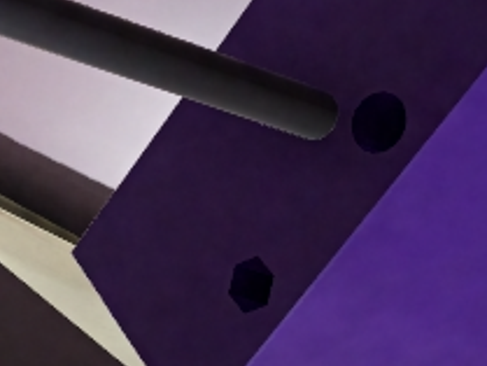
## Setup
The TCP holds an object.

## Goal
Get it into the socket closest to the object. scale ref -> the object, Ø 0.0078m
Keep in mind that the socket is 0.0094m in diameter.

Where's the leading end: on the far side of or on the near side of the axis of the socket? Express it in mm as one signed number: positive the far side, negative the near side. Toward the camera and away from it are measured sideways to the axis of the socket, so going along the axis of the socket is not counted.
5
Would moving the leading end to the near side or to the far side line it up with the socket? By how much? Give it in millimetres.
Near side, 5 mm
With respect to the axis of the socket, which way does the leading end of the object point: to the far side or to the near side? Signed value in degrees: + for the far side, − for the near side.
0.4
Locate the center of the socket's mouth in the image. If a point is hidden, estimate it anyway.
[378, 122]
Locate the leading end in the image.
[320, 115]
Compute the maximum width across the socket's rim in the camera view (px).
64 px
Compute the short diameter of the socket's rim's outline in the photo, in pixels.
53 px
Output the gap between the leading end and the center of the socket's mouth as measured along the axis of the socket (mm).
6 mm
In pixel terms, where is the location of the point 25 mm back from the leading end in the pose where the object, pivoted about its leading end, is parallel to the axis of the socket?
[197, 71]
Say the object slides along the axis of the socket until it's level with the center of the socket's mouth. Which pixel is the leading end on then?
[347, 125]
